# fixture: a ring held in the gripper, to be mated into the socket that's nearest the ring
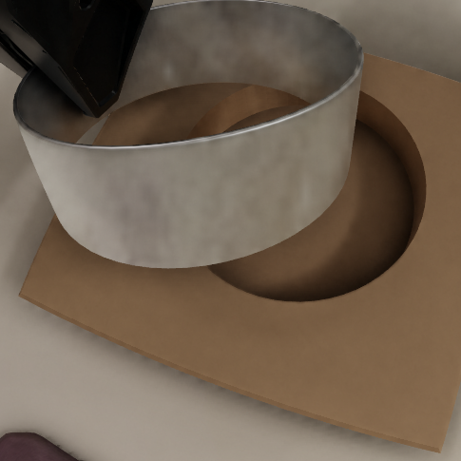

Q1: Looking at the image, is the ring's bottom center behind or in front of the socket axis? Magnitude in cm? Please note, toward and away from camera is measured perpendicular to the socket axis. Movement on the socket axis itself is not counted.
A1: In front, 0.15 cm

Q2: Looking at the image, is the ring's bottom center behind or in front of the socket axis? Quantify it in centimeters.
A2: In front, 0.15 cm

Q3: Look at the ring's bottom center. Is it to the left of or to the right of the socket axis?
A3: Left

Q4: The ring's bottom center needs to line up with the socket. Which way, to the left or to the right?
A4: Right

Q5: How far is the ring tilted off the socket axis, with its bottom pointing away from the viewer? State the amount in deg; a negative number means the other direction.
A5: -21

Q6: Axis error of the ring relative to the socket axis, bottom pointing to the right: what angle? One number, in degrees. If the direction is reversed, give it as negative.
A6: -7
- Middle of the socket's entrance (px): (298, 173)
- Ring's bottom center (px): (197, 149)
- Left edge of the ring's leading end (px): (56, 173)
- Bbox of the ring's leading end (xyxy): [53, 81, 348, 269]
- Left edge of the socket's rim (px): (172, 201)
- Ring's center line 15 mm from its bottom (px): (186, 62)
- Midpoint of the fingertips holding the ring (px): (91, 107)
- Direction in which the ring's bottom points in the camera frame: [-0.07, 0.64, 0.76]
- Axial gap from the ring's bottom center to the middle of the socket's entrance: 1.73 cm
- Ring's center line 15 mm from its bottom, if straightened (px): (173, 88)
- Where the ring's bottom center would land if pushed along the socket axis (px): (216, 198)
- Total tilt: 22°
